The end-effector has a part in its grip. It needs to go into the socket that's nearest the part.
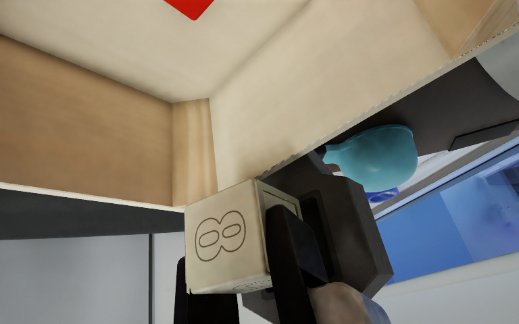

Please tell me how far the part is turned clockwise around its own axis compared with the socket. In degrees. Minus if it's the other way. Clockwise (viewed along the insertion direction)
0
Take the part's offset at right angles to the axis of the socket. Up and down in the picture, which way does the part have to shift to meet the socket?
Up
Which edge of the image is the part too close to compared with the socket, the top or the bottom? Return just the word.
bottom
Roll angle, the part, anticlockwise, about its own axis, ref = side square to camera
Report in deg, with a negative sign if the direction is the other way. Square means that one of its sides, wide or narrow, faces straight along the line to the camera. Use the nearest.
+25
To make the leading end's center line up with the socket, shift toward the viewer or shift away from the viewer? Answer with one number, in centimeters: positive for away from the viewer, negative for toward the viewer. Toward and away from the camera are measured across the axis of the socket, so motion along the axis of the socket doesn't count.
+0.21
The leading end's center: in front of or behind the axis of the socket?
in front
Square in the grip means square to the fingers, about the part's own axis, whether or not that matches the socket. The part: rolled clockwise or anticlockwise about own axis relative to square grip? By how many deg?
10 degrees clockwise
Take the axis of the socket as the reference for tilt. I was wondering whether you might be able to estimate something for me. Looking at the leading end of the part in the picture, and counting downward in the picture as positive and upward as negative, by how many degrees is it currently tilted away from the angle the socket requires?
+3°
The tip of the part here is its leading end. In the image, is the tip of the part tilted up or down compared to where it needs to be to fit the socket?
down
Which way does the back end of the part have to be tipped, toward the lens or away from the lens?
Away from the lens
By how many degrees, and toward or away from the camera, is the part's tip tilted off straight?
7 degrees, away from the camera.
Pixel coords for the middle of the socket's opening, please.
(290, 245)
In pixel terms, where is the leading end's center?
(271, 245)
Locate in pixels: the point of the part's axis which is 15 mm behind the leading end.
(248, 240)
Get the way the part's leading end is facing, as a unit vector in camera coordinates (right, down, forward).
[0.54, 0.33, 0.77]
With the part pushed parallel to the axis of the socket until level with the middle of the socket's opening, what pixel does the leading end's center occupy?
(294, 248)
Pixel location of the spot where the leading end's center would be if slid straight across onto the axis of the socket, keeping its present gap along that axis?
(267, 242)
